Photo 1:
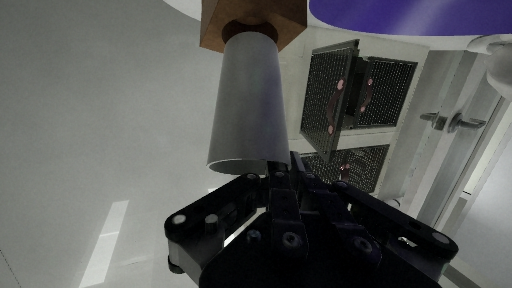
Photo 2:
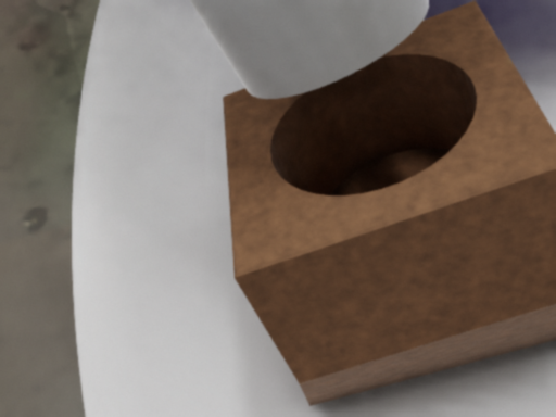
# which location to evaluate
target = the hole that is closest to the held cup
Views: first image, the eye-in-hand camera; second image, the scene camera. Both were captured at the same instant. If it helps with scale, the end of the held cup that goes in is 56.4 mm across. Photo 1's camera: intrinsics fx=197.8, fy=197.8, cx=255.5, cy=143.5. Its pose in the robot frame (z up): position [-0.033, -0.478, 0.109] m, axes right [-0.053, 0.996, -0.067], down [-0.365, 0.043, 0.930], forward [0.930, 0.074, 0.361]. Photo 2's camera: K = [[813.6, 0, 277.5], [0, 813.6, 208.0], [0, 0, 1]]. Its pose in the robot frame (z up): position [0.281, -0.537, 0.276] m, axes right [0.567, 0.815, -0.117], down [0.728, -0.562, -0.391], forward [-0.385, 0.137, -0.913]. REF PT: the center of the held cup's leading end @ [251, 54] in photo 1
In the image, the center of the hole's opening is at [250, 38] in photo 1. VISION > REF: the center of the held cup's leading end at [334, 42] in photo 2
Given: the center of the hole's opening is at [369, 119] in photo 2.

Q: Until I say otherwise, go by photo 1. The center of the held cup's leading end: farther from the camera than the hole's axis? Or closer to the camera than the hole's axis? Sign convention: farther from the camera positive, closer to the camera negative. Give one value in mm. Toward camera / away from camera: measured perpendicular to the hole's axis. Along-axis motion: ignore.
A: -7
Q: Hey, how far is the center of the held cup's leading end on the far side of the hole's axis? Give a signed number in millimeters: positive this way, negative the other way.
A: -7
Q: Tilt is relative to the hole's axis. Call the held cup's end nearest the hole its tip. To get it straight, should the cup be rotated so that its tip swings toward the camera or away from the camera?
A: Toward the camera
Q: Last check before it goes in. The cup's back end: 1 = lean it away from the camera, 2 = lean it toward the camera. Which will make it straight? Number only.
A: 1
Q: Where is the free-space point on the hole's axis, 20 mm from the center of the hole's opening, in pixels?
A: [249, 56]
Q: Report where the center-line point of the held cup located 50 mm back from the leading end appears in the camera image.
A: [250, 99]
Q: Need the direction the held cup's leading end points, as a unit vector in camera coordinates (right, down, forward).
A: [0.01, -0.95, 0.32]
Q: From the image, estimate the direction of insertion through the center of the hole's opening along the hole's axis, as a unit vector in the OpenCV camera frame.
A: [0.02, -0.99, 0.11]
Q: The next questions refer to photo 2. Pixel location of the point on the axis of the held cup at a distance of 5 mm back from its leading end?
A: [326, 25]
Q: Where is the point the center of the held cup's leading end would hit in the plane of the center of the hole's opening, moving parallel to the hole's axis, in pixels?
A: [359, 107]
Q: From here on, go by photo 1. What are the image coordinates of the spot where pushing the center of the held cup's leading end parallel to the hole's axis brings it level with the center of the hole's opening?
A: [251, 33]
